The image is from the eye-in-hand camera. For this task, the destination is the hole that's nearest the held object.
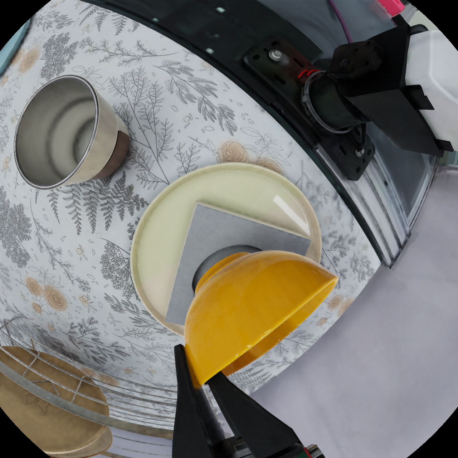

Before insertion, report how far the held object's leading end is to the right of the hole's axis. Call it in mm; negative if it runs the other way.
-5.6
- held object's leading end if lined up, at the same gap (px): (244,303)

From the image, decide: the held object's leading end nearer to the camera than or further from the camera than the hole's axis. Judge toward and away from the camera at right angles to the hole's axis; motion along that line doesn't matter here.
nearer
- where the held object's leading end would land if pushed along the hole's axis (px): (220,263)
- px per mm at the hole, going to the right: 1.1
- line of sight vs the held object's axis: 63.5°
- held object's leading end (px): (226,278)

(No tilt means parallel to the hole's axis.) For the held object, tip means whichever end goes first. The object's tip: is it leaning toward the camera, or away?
toward

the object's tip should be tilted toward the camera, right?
no
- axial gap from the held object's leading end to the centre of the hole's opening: 26.9 mm
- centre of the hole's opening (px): (237,287)
